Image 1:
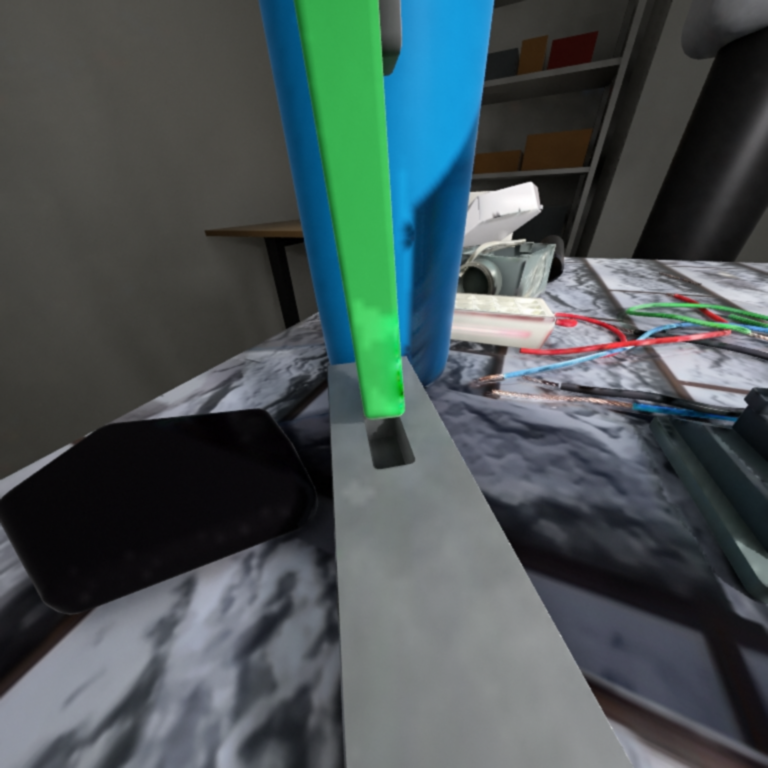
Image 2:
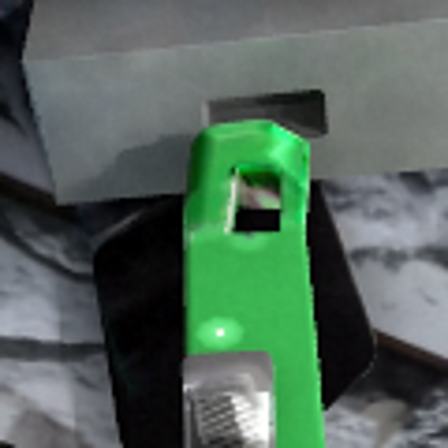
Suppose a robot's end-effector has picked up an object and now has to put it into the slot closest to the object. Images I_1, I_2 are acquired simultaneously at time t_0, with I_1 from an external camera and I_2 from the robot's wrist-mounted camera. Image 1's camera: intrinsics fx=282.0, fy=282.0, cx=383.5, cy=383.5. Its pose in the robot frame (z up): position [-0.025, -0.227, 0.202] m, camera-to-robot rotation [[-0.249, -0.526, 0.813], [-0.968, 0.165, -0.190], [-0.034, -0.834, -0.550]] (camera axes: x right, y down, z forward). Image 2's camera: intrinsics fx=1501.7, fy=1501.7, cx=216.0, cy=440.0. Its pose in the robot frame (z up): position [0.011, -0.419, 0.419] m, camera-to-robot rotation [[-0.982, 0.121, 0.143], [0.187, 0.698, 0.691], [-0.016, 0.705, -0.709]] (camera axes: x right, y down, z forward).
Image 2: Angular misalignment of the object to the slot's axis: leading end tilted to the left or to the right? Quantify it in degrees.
0.5 degrees left
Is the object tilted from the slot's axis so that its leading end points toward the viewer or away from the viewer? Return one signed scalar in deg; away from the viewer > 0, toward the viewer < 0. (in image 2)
-3.3
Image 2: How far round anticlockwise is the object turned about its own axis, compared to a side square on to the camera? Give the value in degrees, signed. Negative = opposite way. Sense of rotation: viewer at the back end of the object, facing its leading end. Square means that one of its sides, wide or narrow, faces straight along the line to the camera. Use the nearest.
-0.7
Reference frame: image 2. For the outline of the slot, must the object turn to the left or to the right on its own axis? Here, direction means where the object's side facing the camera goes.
Left
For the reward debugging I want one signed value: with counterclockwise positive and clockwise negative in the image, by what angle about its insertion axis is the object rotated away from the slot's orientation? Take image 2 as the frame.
-6.5°
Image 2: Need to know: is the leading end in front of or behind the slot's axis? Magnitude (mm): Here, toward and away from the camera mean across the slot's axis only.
0 mm
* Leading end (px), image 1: [384, 409]
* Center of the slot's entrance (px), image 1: [386, 433]
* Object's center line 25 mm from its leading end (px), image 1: [375, 334]
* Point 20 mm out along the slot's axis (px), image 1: [384, 379]
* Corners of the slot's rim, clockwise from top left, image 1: [362, 410], [395, 405], [416, 462], [374, 470]
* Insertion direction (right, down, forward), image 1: [0.03, 0.83, 0.55]
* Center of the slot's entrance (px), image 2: [264, 118]
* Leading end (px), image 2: [247, 137]
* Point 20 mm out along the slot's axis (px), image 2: [265, 172]
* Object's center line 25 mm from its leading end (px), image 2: [248, 212]
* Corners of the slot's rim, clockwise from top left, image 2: [200, 101], [324, 88], [328, 136], [207, 148]
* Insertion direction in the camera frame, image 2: [0.02, -0.71, 0.71]
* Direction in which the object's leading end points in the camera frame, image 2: [0.01, -0.75, 0.67]
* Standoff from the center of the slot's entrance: 7 mm
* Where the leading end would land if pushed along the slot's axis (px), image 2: [247, 119]
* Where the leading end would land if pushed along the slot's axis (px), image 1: [384, 425]
